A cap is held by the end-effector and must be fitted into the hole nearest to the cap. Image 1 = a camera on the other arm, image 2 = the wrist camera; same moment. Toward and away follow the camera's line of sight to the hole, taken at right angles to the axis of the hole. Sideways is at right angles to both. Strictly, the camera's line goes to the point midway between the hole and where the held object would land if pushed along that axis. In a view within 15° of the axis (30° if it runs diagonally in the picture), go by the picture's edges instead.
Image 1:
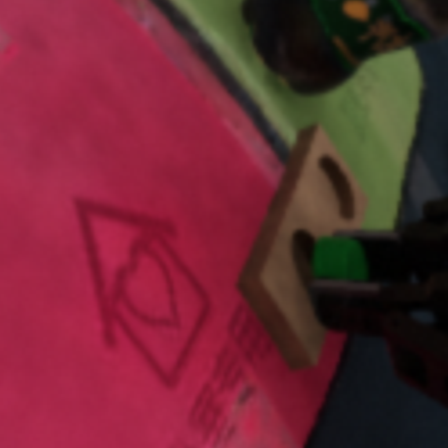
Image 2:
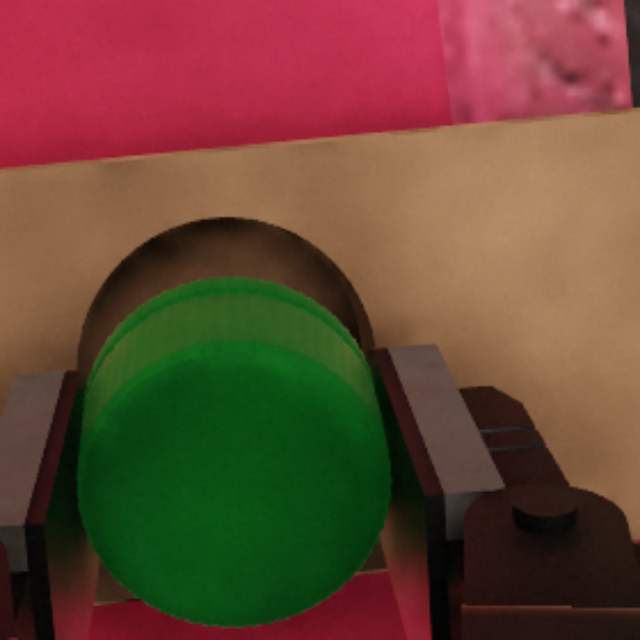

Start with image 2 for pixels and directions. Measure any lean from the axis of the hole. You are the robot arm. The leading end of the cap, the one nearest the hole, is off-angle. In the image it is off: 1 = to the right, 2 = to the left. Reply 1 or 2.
1
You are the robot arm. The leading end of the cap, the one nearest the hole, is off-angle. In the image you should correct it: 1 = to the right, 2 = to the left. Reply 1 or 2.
2
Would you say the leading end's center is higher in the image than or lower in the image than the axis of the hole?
lower
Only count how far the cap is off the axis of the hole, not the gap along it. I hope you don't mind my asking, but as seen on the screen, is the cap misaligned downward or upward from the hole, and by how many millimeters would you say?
Downward, 3.8 mm
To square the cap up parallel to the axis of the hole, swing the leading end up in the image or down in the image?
down
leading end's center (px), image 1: (324, 269)
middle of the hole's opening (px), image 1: (311, 265)
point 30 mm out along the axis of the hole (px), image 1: (362, 250)
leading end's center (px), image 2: (230, 410)
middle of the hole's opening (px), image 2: (227, 368)
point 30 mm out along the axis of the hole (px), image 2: (250, 407)
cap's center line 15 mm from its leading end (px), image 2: (234, 482)
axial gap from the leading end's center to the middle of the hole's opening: 5.4 mm
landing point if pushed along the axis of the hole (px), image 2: (227, 403)
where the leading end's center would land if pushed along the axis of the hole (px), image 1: (315, 272)
